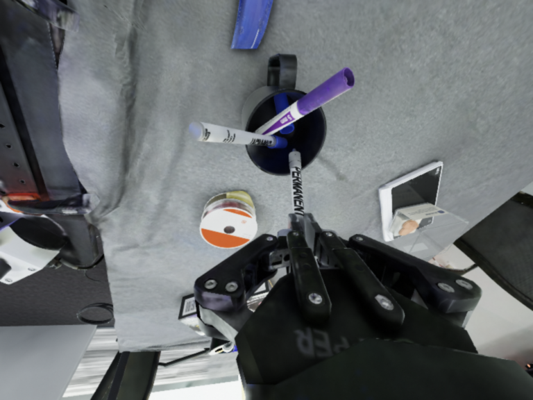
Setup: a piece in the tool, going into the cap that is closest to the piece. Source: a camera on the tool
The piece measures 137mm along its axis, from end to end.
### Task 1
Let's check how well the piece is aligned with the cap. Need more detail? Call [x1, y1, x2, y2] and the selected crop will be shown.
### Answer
[240, 100, 340, 200]
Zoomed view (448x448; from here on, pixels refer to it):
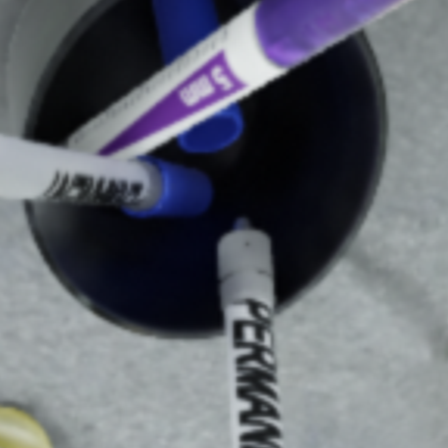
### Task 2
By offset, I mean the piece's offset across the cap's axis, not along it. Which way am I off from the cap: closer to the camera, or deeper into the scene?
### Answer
Deeper into the scene.
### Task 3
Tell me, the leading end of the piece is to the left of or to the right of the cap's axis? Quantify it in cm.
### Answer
0.3 cm right
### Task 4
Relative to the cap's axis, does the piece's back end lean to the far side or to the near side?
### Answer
Near side
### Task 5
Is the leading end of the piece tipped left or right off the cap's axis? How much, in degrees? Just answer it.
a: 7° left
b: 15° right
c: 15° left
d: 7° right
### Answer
d
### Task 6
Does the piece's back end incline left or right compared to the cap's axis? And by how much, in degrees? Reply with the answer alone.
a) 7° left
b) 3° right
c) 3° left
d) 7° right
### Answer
a
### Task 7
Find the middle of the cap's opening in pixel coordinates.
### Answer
[210, 133]
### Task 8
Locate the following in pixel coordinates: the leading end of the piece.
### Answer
[242, 218]
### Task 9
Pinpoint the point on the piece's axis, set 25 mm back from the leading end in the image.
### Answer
[247, 305]
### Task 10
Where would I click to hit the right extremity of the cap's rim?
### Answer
[238, 125]
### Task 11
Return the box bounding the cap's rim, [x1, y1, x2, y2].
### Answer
[183, 116, 238, 150]
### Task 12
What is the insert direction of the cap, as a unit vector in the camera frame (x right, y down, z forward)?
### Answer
[-0.16, -0.96, 0.21]
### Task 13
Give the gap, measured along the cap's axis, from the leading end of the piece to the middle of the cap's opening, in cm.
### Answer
2.3
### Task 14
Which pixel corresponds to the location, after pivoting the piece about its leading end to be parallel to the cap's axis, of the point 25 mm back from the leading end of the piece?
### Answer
[261, 310]
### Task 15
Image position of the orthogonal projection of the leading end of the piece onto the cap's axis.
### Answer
[228, 216]
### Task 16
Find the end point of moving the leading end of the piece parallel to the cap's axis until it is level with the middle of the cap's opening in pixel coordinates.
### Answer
[224, 137]
